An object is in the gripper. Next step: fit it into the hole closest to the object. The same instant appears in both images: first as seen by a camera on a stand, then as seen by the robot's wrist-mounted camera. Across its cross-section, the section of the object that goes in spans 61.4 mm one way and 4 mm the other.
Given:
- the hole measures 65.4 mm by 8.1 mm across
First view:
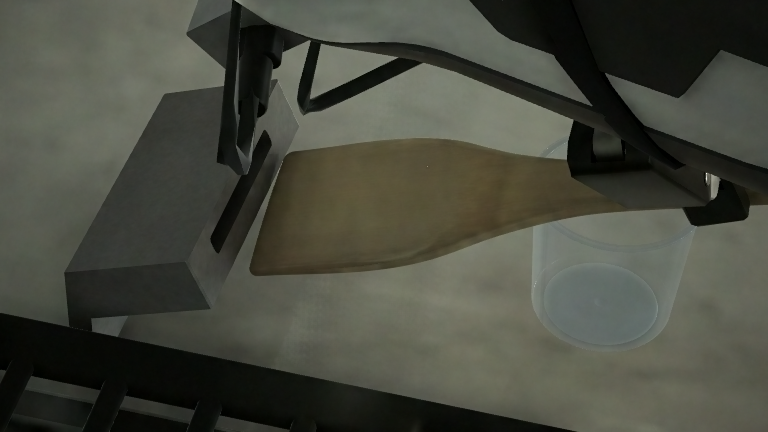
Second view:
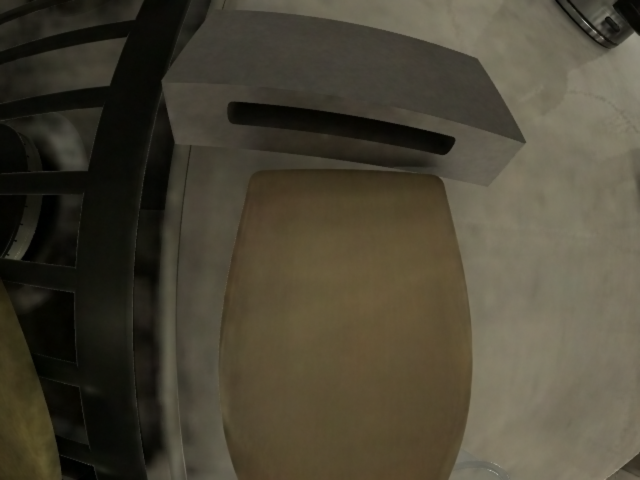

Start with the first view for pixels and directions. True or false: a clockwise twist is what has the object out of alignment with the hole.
False
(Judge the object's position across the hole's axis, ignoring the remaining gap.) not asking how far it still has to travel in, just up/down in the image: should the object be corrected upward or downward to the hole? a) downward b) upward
b
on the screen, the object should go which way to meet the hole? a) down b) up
b
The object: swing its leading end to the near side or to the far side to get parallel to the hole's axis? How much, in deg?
0°
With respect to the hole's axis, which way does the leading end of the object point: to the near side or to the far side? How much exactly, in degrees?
0°
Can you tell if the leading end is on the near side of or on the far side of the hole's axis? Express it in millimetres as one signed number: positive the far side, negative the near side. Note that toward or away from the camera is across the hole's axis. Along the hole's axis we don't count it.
12.5
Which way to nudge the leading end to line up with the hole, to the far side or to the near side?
Near side
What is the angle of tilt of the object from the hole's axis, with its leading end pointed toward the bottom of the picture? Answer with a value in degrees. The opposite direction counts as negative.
-1
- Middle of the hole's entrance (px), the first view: [241, 190]
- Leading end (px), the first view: [265, 213]
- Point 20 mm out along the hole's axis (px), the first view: [288, 185]
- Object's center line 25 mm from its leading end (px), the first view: [323, 209]
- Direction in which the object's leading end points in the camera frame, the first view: [-0.90, 0.07, 0.43]
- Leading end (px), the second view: [347, 170]
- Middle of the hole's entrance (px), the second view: [346, 126]
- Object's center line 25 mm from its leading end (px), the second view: [348, 243]
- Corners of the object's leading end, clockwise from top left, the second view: [259, 167], [434, 171], [432, 177], [260, 173]
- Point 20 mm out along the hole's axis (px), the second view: [349, 182]
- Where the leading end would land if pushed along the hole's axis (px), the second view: [347, 164]
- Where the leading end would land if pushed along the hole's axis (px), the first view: [260, 214]
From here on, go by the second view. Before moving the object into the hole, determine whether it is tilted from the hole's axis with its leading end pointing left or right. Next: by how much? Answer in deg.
1° right
